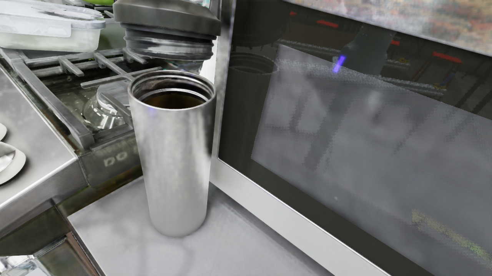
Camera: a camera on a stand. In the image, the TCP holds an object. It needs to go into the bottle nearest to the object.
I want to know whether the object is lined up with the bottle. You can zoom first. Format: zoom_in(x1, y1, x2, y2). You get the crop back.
zoom_in(100, 0, 280, 180)
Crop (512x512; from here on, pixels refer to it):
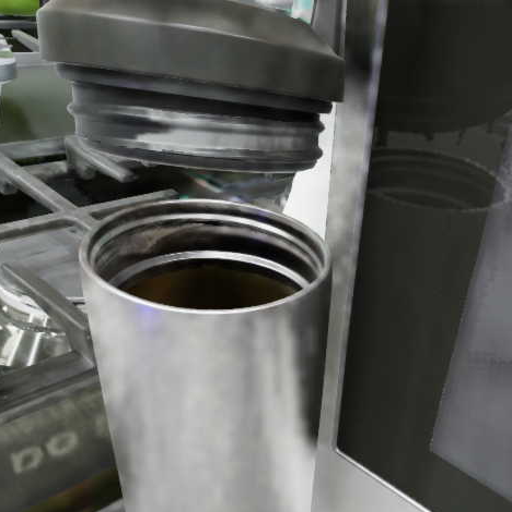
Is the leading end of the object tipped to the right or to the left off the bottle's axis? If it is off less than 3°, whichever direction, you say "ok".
ok
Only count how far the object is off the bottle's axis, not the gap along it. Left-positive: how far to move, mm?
-0.9 mm
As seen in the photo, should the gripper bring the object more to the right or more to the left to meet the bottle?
It should bring it more to the right.
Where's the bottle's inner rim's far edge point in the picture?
(209, 201)
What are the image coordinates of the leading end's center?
(203, 157)
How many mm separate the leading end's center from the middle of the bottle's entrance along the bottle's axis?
27.8 mm
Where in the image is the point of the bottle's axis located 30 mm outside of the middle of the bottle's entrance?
(206, 150)
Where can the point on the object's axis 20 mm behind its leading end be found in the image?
(202, 79)
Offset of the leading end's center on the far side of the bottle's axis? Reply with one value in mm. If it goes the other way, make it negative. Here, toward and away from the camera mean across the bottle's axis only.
0.6
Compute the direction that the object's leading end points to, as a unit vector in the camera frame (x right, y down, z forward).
[-0.12, 0.91, 0.41]
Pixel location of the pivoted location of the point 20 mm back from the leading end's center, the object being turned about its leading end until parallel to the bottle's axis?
(200, 81)
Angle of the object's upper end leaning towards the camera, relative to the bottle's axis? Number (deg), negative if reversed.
-14
